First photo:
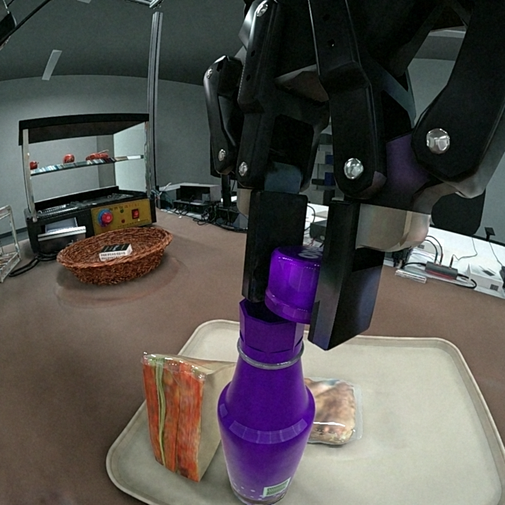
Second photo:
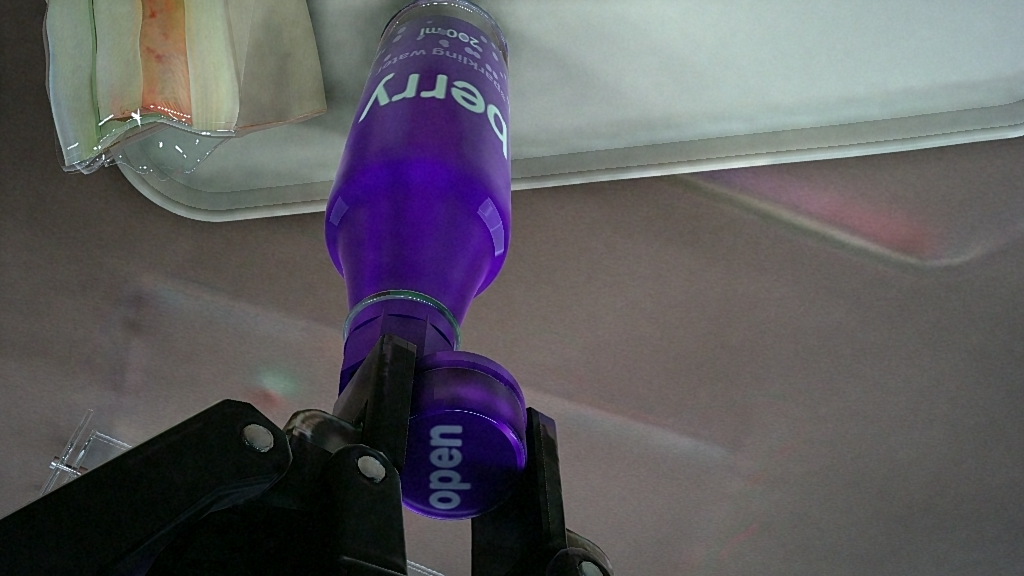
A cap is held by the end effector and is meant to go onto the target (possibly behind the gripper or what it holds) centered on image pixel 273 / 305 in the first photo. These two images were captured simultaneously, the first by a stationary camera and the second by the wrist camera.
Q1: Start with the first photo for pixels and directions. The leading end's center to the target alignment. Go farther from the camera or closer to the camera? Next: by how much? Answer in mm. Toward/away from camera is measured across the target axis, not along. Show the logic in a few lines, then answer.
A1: The first photo: leading end at (308, 304), target at (273, 305)
The second photo: leading end at (453, 412), target at (394, 395)
Let g be the gap along the axis, d the offset away from the first photo's camera, and s the offset to the right in the first photo
s ≈ 12.0 mm
In the first photo it looks 0.8 mm out along the axis: 0.85 g + 0.53 d - 0.04 s = 0.8
In the second photo it looks 1.7 mm out along the axis: 0.69 g - 0.67 d - 0.27 s = 1.7
Solving: g = 3.7 mm, d = -3.5 mm
Final answer: farther, 3.5 mm
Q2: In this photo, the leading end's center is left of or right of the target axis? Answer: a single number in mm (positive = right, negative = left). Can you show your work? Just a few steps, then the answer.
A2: Leading end at (308, 304), target at (273, 305)
Gap along the axis ≈ 3.7 mm
Pushed straight on, it lands at (307, 313)
Its miss has a component of 34.6 px right
Scale that way ≈ 2.88 px/mm
Offset = 34.6 / 2.88 = 12.0 mm
Final answer: 12.0
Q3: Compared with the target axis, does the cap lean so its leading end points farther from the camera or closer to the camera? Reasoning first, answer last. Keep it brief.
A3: If it were straight, the cap would be seen about 59° from end-on
It's seen about 67° from end-on
Its back end leans 67 - 59 = 8° farther from the camera, so its leading end points closer to the camera
Final answer: closer
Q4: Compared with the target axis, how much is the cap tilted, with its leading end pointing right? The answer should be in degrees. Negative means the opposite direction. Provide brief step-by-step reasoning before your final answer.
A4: Leading end at (308, 304)
10 mm back along its center line: (313, 275)
If it were straight, that would be at (311, 277)
The difference has a component of 1.9 px right
At about 3.11 px/mm, that's 1.9 / 3.11 = 0.6 mm
Its back end leans asin(0.6 / 10) = 3° that way, so its leading end points left
Final answer: -3
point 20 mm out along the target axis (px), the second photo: (383, 469)
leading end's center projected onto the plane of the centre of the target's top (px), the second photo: (454, 399)
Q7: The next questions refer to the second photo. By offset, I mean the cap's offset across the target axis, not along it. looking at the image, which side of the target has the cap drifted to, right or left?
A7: right
